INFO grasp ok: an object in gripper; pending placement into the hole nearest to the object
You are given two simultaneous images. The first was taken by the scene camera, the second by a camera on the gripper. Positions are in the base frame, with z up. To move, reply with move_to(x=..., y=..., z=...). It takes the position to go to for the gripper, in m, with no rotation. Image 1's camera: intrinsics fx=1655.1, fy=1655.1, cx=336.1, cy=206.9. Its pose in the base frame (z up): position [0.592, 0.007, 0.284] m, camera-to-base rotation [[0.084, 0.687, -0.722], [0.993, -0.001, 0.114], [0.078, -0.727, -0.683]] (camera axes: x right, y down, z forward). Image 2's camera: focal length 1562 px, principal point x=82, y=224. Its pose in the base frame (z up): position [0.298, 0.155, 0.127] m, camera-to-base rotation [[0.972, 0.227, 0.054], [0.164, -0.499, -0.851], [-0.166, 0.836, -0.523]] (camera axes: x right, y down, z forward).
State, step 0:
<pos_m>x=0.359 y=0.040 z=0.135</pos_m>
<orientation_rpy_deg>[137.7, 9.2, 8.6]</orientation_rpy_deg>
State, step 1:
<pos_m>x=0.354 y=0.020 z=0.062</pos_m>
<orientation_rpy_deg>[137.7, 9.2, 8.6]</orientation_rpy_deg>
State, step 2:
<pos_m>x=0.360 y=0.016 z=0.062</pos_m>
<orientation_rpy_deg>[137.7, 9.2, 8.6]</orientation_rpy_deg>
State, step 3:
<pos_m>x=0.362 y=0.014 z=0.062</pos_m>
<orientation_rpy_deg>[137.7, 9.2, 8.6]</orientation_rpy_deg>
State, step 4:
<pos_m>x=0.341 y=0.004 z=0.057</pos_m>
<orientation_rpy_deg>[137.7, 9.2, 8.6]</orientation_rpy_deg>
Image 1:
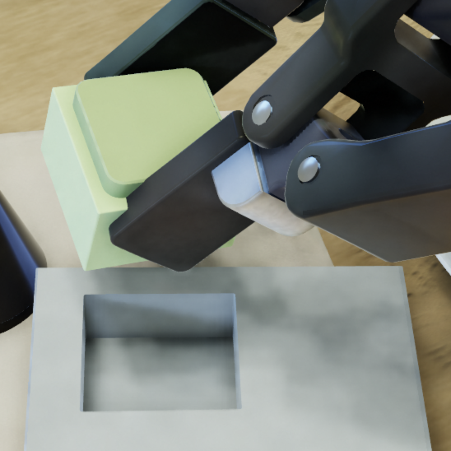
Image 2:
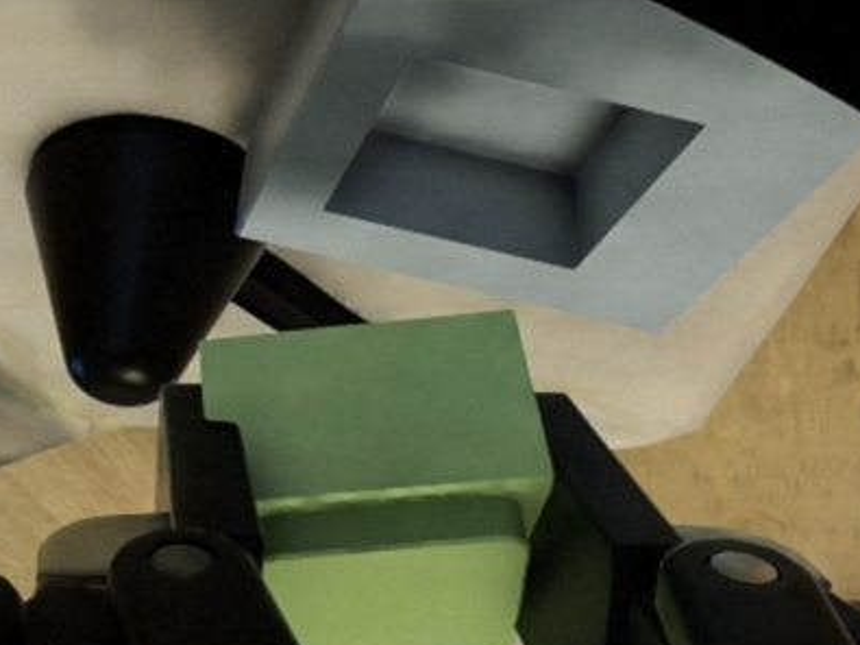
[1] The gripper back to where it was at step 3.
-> move_to(x=0.362, y=0.014, z=0.062)

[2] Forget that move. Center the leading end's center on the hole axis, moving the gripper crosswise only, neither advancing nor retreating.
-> move_to(x=0.354, y=0.009, z=0.057)

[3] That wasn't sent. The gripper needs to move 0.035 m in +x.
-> move_to(x=0.376, y=0.004, z=0.057)
